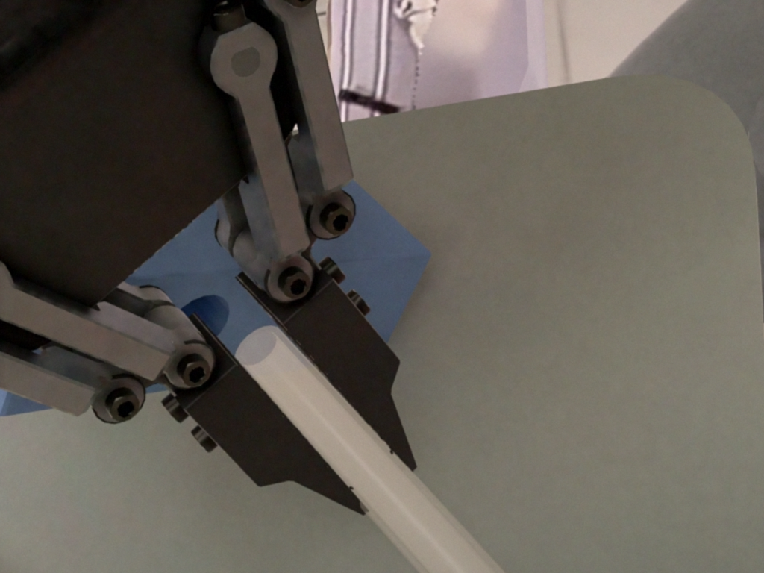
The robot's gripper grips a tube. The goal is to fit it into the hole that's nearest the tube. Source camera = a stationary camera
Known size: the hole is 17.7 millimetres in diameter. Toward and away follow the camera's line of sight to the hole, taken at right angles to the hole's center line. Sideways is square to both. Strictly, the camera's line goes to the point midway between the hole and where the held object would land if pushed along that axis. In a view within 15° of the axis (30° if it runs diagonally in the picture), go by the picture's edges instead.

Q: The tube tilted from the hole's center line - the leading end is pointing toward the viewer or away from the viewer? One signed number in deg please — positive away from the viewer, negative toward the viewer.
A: 1
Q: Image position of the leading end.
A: (258, 348)
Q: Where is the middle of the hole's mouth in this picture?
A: (197, 325)
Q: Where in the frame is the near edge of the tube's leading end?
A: (247, 335)
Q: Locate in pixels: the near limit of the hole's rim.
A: (181, 308)
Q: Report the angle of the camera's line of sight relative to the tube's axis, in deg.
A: 55°
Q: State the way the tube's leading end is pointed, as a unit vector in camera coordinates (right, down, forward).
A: [-0.60, -0.59, 0.54]
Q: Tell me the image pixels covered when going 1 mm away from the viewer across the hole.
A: 2.5
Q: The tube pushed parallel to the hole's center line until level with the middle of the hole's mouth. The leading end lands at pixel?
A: (222, 308)
